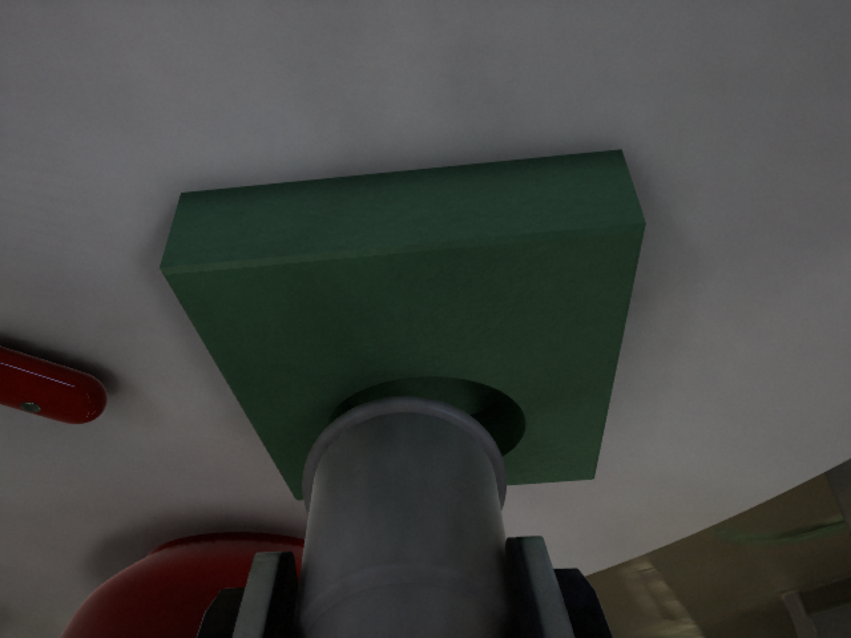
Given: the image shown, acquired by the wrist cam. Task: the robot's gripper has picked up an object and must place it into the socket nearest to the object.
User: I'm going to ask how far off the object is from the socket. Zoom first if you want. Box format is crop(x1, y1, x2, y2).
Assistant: crop(230, 208, 660, 638)
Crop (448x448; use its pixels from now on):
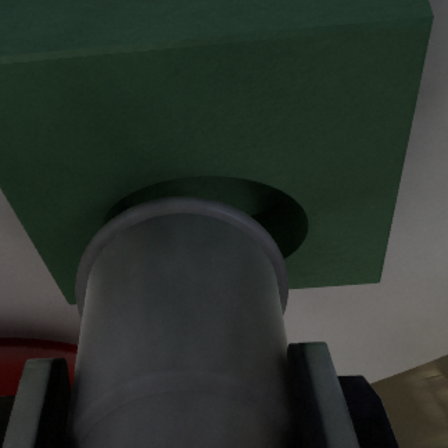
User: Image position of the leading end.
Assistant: (182,285)
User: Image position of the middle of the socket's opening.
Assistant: (204,233)
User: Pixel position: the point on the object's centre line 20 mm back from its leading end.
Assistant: (183,344)
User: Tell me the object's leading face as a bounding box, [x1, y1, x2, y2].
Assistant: [78, 193, 286, 368]
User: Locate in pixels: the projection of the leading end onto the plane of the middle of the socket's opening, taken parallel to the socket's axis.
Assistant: (181,225)
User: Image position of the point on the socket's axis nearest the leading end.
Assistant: (206,293)
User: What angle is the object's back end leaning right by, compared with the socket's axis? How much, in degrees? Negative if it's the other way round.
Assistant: 1
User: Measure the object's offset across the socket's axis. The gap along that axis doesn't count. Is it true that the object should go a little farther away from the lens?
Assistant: Yes
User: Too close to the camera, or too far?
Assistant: Too close.
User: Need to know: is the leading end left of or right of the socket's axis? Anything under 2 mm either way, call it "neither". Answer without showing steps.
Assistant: left
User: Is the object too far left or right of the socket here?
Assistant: left
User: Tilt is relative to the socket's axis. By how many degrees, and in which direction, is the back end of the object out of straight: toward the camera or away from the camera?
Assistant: 30°, toward the camera
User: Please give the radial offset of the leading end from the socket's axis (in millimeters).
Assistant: 6.9
